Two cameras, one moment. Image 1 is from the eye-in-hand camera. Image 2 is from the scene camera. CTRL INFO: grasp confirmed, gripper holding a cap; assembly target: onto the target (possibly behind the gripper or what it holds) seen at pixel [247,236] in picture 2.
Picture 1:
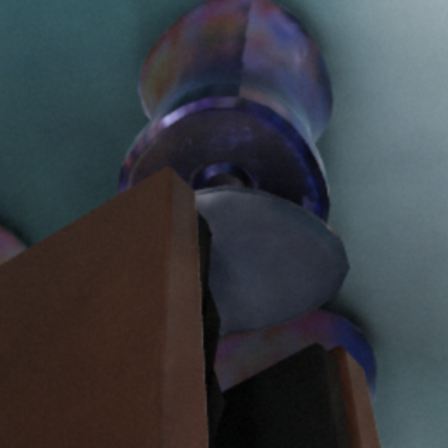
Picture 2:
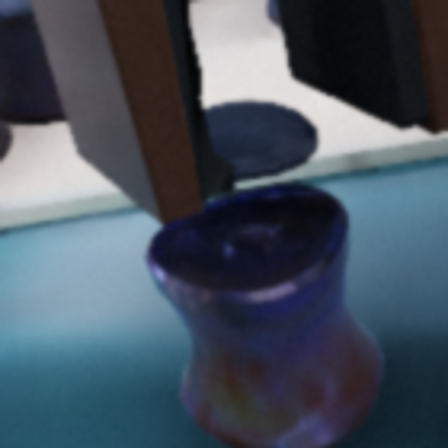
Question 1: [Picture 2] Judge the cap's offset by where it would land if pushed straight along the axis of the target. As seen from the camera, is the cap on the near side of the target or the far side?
far
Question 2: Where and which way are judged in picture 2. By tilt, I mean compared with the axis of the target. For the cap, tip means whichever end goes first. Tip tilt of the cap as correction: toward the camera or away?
As correction, the tip should be tilted 3.6° away from the camera.
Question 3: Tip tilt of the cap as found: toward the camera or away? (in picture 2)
As found, the tip is tilted 3.6° toward the camera.
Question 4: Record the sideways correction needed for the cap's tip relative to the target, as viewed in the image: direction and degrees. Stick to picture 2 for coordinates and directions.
Right, 4.6°
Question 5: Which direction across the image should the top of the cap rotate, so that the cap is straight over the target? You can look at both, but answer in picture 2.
Left
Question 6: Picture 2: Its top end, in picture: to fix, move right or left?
left
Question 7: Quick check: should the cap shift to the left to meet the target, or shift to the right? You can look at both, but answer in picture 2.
It should shift to the left.
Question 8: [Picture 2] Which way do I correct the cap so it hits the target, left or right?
left
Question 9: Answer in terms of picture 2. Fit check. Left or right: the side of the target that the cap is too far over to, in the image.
Right
